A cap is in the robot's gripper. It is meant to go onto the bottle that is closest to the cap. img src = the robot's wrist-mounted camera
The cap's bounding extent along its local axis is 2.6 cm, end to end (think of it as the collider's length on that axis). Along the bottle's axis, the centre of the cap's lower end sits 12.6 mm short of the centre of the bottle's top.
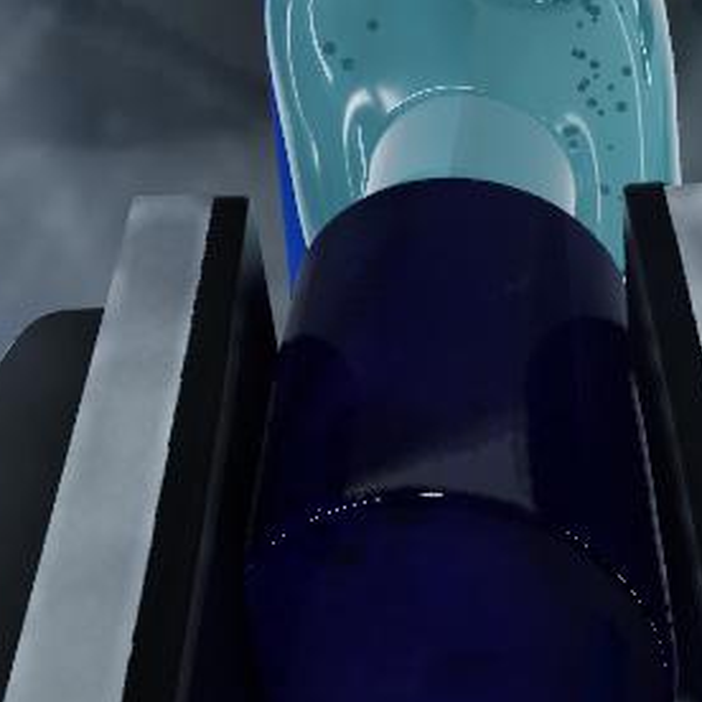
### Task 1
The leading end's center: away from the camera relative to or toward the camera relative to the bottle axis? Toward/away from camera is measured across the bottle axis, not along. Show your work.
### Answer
Leading end at [460, 315], bottle at [472, 190]
Gap along the axis ≈ 12.6 mm
Pushed straight on, it lands at [475, 212]
Its miss has a component of 21.8 px away from the camera
Scale that way ≈ 11.61 px/mm
Offset = 21.8 / 11.61 = 1.9 mm
Answer: Away
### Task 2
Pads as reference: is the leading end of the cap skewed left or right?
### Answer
Right
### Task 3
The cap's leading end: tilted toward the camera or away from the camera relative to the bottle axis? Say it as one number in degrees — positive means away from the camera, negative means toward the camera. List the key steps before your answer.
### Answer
If it were straight, the cap would be seen about 36° from end-on
It's seen about 40° from end-on
Its back end leans 40 - 36 = 4° away from the camera, so its leading end points toward the camera
Answer: -4
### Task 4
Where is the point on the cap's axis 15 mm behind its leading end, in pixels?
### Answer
[451, 491]
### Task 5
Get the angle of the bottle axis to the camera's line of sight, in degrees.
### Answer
31
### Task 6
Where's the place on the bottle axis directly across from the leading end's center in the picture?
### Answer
[456, 290]
